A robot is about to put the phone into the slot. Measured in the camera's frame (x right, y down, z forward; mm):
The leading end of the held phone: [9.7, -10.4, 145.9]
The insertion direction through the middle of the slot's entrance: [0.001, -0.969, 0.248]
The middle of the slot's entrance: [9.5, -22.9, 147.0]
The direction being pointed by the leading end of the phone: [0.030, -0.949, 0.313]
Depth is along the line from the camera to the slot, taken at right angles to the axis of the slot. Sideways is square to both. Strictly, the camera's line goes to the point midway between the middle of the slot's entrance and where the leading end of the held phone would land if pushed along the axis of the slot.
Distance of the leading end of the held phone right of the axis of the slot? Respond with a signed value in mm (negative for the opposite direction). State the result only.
0
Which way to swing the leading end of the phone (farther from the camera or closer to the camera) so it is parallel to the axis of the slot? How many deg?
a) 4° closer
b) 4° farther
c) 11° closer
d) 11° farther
a
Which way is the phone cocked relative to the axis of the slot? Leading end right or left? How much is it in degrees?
right, 1°
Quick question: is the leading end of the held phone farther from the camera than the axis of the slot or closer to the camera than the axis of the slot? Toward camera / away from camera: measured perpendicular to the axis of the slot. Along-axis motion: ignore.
farther
